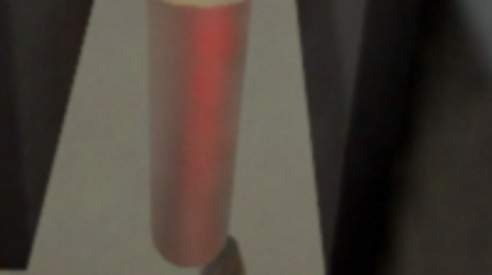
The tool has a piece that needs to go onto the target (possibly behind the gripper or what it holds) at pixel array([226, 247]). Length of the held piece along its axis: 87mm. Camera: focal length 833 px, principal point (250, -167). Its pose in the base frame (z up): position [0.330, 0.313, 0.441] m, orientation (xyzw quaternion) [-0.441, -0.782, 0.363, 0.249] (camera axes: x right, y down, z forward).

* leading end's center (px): (190, 228)
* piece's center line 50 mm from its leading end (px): (198, 23)
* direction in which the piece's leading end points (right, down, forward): [-0.07, 0.78, 0.62]
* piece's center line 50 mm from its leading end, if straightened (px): (200, 19)
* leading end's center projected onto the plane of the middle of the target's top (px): (188, 258)
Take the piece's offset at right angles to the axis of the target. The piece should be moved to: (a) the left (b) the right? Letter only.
b
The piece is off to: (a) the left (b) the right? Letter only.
a
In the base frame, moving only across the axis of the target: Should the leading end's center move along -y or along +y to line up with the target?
+y
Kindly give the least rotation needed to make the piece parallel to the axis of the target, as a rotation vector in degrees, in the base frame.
[0, -1, 0]
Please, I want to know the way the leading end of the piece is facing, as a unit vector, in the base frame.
[-0.01, 0.00, -1.00]
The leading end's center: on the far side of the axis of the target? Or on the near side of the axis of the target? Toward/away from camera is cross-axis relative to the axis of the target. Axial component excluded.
near side
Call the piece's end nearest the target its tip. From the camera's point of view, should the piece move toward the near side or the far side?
Toward the far side.
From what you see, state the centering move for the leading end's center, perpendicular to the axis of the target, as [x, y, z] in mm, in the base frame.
[-4.7, 4.3, 0.0]
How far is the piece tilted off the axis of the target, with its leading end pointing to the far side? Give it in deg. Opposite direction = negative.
0.8
